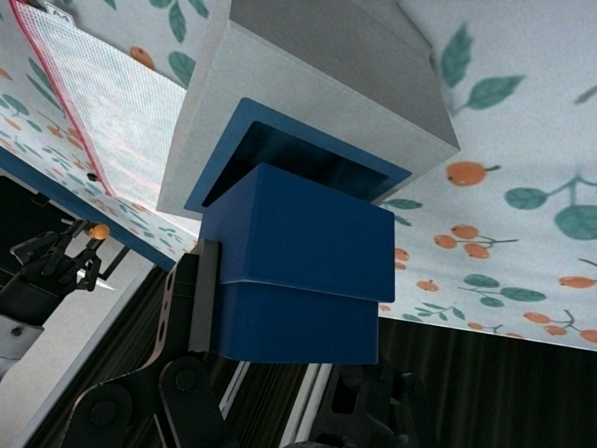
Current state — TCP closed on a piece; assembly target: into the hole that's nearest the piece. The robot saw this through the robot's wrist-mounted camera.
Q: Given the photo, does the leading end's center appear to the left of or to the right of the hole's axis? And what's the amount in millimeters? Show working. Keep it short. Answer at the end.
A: Leading end at (292, 210), hole at (289, 192)
Gap along the axis ≈ 9.3 mm
Pushed straight in, it lands at (292, 193)
Its miss has a component of 2.9 px to the right
Scale that way ≈ 2.16 px/mm
Offset = 2.9 / 2.16 = 1.3 mm
=> right, 1.3 mm
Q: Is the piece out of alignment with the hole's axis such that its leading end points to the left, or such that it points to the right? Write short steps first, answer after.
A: Leading end at (292, 210)
50 mm back along its center line: (280, 327)
If it were straight, that would be at (294, 326)
The difference has a component of 14.3 px to the left
At about 2.59 px/mm, that's 14.3 / 2.59 = 5.5 mm
Its tail end leans asin(5.5 / 50) = 6° that way, so its leading end points to the right
=> right
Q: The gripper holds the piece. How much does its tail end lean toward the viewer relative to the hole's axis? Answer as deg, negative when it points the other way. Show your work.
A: If it were straight, the piece would be seen about 60° from end-on
It's seen about 70° from end-on
Its tail end leans 70 - 60 = 10° away from the viewer, so its leading end points toward the viewer
=> -10
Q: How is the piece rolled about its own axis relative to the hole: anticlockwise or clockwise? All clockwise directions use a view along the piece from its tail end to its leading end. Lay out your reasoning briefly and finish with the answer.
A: Across its leading end, its midline runs from (226, 189) to (345, 227)
Matched to the hole, that would run from (225, 190) to (347, 226)
So it's rolled about 2° clockwise
=> clockwise
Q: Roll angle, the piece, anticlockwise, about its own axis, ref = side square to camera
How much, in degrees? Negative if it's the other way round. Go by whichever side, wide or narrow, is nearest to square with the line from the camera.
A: -30
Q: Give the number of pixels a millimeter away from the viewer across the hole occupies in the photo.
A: 1.2
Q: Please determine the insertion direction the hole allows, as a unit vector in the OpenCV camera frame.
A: [-0.02, -0.88, 0.47]
